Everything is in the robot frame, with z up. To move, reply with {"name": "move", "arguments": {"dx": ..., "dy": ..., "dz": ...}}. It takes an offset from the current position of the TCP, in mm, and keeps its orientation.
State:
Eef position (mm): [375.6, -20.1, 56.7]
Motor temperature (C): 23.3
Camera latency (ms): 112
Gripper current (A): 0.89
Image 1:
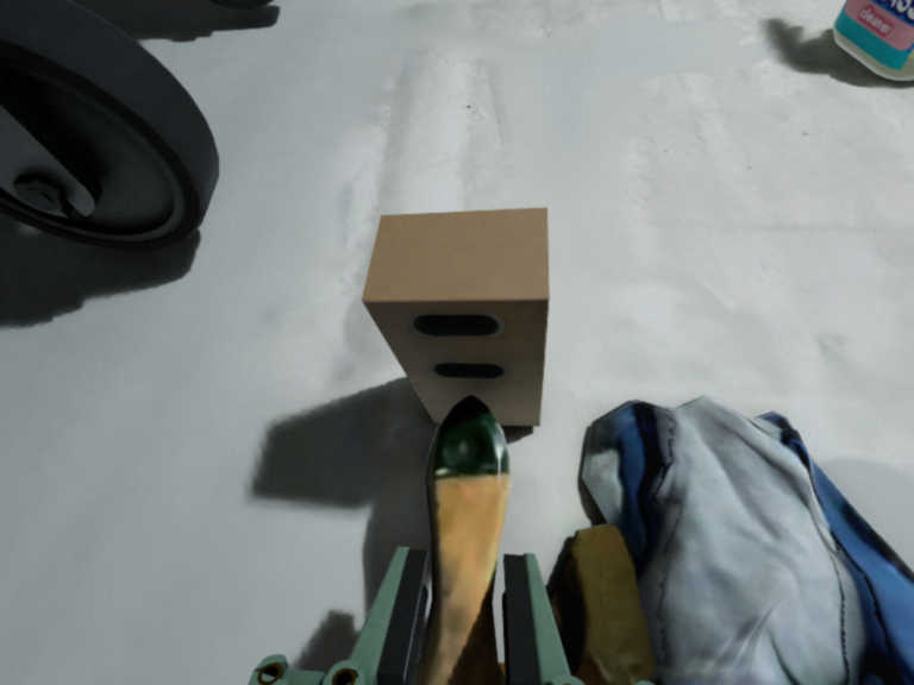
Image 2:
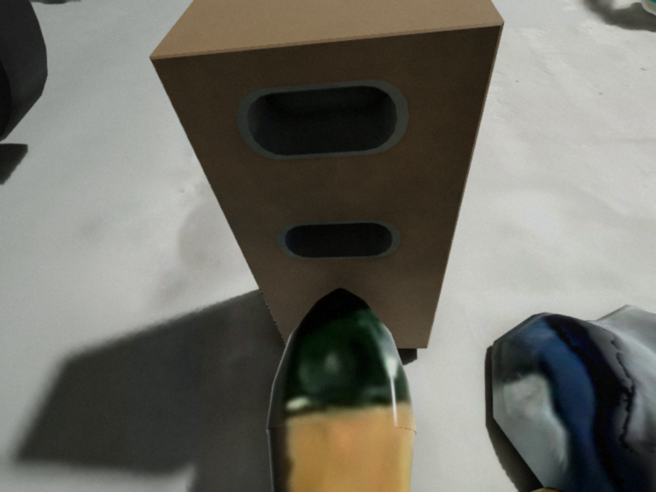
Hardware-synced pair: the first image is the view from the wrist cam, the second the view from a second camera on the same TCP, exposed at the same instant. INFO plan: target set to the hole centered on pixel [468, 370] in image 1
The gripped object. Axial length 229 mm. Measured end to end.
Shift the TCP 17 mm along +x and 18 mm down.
{"name": "move", "arguments": {"dx": 17.0, "dy": 0.0, "dz": -18.0}}
